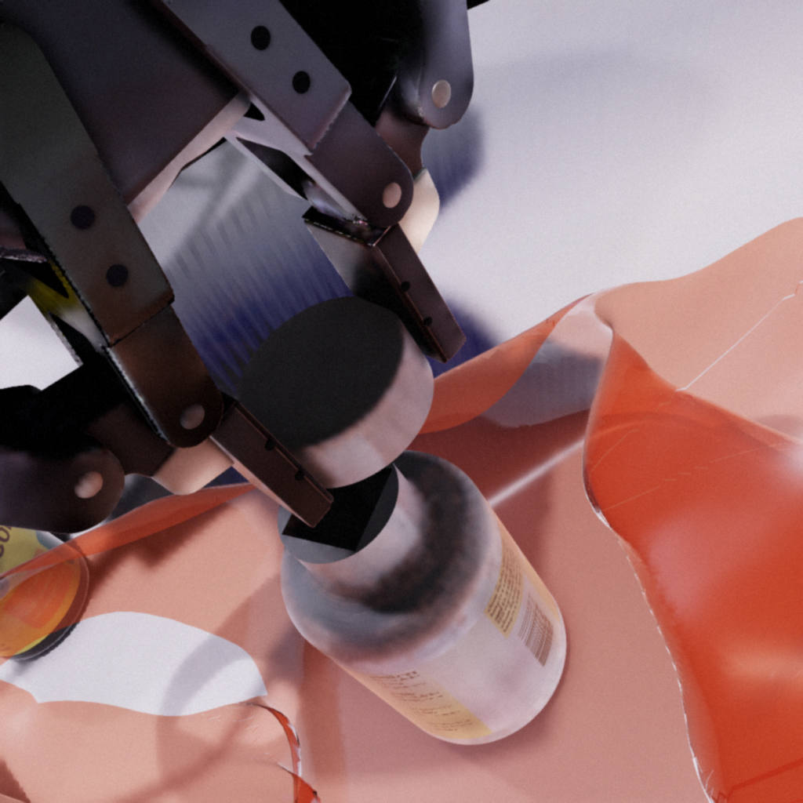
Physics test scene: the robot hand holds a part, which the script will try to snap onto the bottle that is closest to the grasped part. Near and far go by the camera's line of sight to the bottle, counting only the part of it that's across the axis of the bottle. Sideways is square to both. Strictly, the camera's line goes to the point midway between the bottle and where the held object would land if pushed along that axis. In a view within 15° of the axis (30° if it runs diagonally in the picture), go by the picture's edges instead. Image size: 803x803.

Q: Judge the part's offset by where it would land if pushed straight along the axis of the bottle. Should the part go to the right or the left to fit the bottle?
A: It should go to the left.

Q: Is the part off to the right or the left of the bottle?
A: It's off to the right.

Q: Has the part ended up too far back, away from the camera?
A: Yes

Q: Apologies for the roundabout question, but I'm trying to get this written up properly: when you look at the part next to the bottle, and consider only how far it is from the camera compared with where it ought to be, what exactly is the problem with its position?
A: It's too far from the camera

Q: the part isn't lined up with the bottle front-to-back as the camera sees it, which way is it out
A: back, away from the camera
